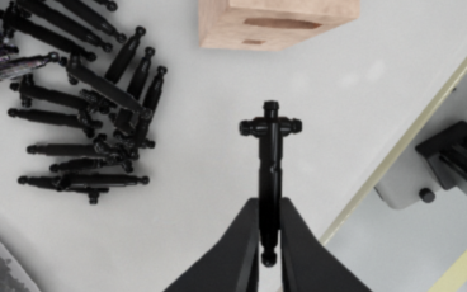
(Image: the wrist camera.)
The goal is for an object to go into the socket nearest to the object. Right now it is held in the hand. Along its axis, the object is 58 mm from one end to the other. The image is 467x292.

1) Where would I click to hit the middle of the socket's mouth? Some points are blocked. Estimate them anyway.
(282, 23)
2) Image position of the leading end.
(271, 100)
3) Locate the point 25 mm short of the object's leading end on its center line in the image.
(270, 174)
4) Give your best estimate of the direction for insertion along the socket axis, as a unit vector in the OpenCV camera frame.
[0.00, -1.00, -0.05]
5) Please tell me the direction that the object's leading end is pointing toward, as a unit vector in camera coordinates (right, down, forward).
[0.01, -0.99, -0.12]
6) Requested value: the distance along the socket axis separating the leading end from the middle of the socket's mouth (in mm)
25.2
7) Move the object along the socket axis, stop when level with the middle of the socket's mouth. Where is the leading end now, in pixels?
(271, 23)
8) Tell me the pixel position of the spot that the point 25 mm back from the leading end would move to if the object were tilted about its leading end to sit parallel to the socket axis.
(271, 175)
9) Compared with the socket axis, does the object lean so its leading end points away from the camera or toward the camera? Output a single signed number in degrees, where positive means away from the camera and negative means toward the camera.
-4
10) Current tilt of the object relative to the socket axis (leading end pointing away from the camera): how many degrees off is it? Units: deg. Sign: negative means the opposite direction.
-4
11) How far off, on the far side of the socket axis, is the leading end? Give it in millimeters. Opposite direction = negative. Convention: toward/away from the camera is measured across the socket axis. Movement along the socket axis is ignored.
-0.6
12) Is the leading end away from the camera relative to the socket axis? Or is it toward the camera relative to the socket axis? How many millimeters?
0.6 mm toward
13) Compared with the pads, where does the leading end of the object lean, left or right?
Right
